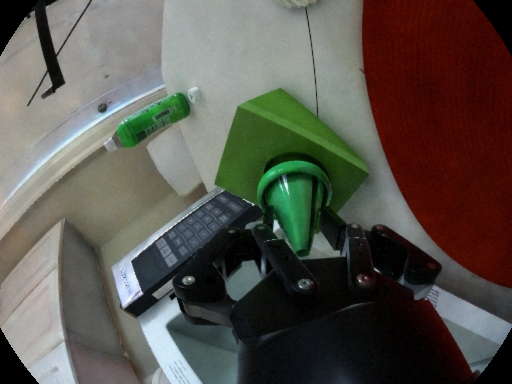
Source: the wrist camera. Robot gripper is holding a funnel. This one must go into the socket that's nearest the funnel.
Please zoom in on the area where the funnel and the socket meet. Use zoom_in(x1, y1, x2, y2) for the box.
zoom_in(230, 110, 400, 280)
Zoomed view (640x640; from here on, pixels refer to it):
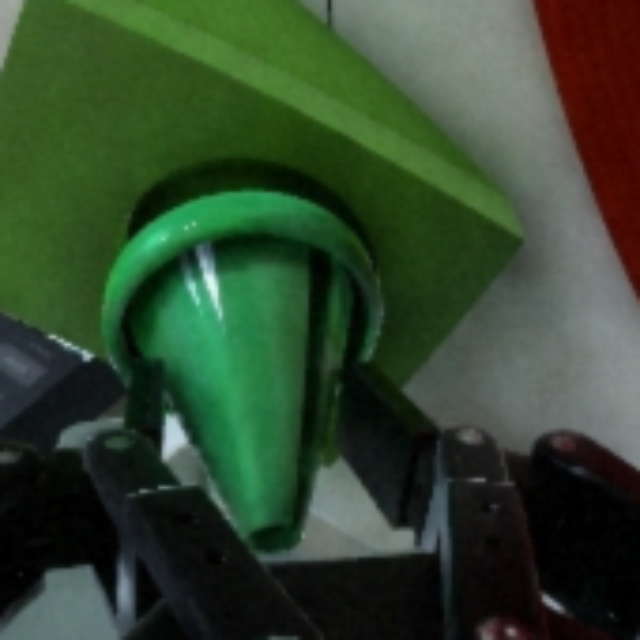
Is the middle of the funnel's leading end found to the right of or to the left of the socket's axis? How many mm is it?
right, 0.7 mm
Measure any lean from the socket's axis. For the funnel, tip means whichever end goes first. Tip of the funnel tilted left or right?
Left
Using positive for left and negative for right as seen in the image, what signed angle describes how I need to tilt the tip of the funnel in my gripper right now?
-14°
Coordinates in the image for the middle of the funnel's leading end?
[241, 307]
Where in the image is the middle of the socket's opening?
[244, 280]
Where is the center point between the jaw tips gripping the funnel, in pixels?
[250, 395]
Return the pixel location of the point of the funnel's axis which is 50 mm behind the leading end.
[263, 462]
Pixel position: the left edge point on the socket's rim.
[116, 250]
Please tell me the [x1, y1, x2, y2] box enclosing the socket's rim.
[116, 157, 377, 382]
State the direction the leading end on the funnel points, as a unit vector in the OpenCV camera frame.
[0.04, -0.64, 0.76]
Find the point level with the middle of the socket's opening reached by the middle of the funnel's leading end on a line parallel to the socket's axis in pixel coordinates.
[246, 285]
